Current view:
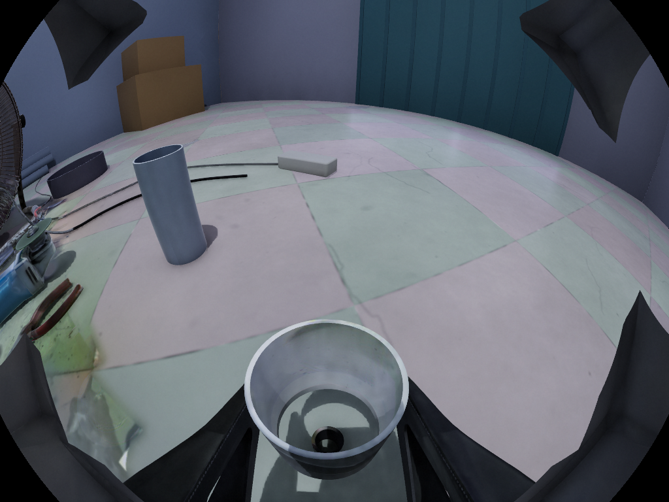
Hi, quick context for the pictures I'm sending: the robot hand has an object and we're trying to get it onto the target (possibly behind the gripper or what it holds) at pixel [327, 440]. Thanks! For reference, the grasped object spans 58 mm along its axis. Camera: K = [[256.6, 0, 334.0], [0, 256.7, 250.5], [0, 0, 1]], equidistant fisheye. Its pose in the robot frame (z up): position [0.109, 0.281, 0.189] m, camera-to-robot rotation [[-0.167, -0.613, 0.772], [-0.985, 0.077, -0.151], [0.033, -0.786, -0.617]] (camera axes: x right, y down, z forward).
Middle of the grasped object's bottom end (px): (328, 430)
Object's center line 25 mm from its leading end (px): (327, 414)
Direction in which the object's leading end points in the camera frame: [-0.01, 0.84, 0.54]
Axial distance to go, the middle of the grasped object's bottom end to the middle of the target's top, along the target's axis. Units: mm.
Unclear from nearly end-on: roughly 12 to 29 mm. A side view would help.
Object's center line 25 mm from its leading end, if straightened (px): (328, 419)
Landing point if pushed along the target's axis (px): (327, 435)
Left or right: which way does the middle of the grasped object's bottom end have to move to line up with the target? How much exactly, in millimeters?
0.0 mm
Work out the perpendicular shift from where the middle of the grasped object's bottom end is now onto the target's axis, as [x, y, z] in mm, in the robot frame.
[-2.8, 0.5, 0.0]
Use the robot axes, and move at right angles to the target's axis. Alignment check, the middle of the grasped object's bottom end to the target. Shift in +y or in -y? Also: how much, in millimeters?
0.5 mm +y
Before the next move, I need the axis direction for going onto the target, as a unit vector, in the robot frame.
[0.00, 0.00, -1.00]
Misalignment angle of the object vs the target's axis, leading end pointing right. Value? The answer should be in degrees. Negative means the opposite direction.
+1.4
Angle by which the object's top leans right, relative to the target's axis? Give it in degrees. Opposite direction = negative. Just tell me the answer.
-1.4
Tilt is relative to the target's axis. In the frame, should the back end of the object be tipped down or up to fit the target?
down
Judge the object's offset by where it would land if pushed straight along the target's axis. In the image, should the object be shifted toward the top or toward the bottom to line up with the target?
Toward the bottom
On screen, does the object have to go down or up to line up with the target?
Down
